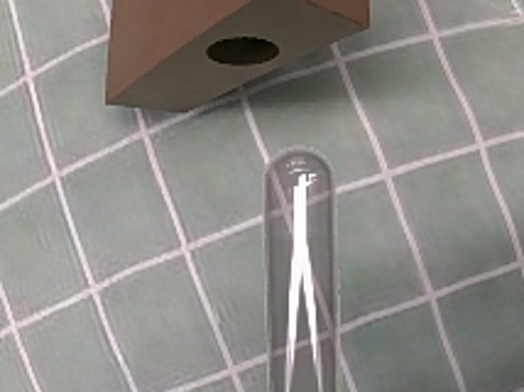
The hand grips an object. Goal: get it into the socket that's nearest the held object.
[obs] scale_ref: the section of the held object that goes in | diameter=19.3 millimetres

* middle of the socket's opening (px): x=242, y=52
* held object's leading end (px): x=298, y=146
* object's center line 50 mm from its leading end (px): x=303, y=335
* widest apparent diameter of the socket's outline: 74 px
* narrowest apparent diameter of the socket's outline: 28 px
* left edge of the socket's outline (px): x=206, y=54
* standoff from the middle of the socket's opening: 28.3 mm
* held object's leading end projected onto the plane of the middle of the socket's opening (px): x=296, y=50
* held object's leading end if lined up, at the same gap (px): x=242, y=148
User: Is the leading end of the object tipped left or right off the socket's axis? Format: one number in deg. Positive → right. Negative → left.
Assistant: 0
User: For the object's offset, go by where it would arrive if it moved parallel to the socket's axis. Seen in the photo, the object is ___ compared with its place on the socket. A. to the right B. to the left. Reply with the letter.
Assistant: A
